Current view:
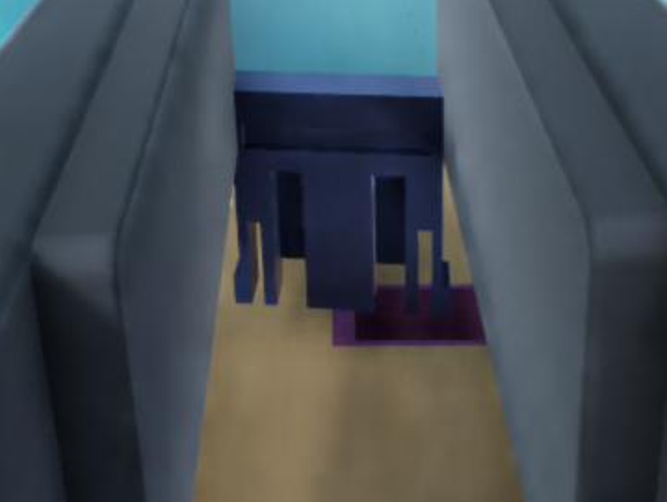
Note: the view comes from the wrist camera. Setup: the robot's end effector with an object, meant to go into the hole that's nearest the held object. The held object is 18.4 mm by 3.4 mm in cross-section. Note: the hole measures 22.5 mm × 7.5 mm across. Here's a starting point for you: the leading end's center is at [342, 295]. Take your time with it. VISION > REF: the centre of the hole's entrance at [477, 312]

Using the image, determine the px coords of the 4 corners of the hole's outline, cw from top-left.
[353, 289], [590, 287], [615, 339], [355, 340]
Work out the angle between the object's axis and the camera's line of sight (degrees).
49
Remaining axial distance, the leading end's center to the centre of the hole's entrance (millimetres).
4 mm
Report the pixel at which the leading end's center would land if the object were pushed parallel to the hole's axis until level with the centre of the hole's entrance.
[343, 338]
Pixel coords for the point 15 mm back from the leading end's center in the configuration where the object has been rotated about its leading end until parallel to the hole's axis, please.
[337, 133]
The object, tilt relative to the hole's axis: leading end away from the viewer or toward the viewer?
away
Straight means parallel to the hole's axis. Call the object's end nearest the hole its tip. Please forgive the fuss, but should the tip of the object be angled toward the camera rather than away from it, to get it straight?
Yes
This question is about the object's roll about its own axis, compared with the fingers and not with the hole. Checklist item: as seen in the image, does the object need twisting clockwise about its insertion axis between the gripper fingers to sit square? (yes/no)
No
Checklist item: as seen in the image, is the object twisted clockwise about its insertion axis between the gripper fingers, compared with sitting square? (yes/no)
Yes
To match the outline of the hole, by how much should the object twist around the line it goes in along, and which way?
Anticlockwise, 6°.
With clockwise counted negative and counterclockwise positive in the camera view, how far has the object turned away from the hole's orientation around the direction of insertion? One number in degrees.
-6°
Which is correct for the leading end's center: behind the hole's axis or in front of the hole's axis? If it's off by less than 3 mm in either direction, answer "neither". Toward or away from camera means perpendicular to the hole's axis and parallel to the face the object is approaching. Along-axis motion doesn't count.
in front
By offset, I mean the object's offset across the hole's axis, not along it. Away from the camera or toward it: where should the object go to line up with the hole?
Away from it
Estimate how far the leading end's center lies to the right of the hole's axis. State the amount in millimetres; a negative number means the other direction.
-12
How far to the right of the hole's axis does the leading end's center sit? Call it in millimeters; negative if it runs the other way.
-12
